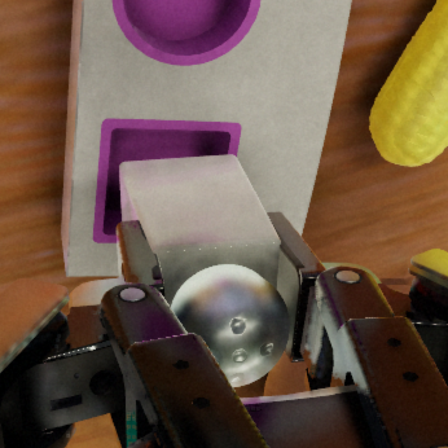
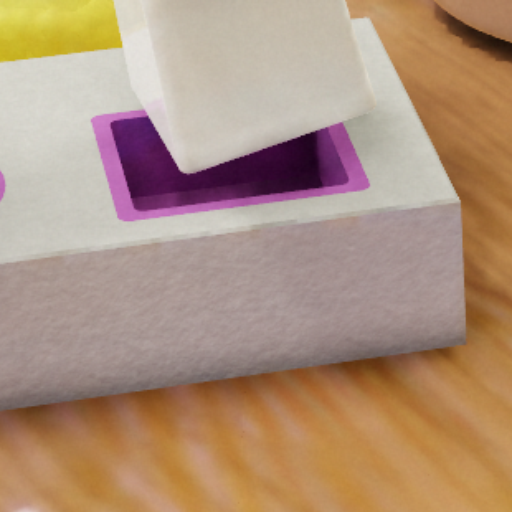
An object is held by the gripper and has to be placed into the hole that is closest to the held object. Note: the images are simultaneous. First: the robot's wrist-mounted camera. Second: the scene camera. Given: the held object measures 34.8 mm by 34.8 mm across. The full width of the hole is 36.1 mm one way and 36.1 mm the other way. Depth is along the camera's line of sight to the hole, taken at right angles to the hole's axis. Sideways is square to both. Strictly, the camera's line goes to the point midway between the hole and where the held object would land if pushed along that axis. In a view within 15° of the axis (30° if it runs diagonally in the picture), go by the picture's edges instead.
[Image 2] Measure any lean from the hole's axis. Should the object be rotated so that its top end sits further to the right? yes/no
yes

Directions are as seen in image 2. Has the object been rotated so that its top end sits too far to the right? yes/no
no

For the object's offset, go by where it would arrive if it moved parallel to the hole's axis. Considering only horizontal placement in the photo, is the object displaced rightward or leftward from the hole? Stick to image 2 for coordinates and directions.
It's displaced rightward.

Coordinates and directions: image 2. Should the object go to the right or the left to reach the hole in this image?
The left

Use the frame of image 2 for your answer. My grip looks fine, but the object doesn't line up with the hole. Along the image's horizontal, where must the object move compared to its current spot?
To the left of it.

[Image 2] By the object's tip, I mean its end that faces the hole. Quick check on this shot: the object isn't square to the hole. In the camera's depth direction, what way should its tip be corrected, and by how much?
Toward the camera, 5°

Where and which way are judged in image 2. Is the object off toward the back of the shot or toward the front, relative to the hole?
Toward the back

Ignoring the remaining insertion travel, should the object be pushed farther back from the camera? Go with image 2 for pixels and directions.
No.

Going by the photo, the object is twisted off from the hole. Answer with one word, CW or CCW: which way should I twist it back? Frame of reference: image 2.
CW

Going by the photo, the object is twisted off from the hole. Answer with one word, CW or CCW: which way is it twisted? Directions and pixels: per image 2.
CCW
